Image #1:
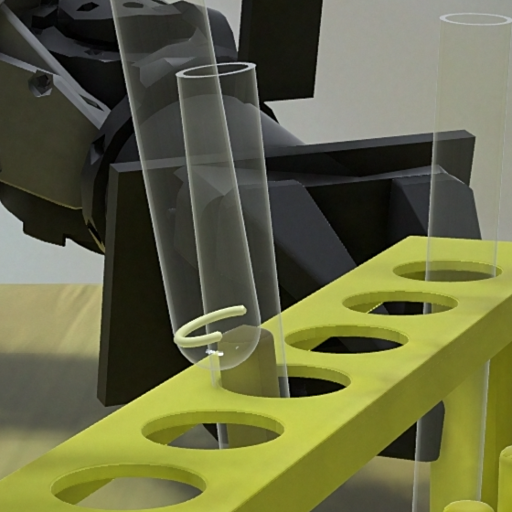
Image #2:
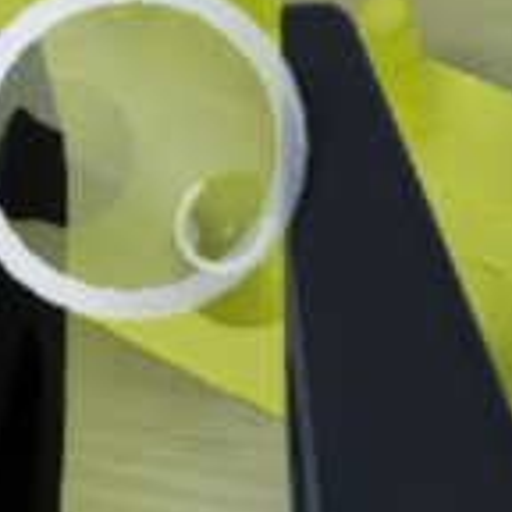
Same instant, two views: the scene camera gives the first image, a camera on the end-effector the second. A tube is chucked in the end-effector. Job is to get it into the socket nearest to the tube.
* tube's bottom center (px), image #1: [224, 366]
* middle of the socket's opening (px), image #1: [212, 429]
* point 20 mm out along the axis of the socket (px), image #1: [212, 307]
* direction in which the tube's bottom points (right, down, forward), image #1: [0.19, 0.91, 0.36]
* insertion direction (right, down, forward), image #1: [0.02, 0.97, 0.24]
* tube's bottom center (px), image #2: [227, 221]
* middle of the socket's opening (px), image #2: [249, 248]
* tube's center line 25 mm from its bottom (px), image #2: [221, 216]
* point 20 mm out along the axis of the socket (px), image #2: [227, 221]
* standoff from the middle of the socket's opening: 10.0 mm
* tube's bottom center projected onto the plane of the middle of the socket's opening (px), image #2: [238, 235]
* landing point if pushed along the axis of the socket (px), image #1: [224, 426]

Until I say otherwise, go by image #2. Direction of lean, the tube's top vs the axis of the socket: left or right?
right

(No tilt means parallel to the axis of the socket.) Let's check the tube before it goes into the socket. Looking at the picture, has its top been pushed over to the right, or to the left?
Right

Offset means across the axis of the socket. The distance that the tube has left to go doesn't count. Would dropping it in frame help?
Yes

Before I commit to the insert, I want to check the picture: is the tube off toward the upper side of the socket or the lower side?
It's off toward the upper side in the picture.

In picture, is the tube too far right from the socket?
No

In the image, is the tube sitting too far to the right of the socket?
No

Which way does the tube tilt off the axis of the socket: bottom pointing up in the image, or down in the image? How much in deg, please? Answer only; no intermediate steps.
10° up

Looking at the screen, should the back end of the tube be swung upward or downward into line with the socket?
upward

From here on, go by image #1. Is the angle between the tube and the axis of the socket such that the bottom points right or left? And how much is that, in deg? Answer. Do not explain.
9° right

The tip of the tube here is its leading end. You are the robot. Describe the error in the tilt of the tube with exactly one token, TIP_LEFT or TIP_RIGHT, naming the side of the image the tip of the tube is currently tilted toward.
TIP_RIGHT
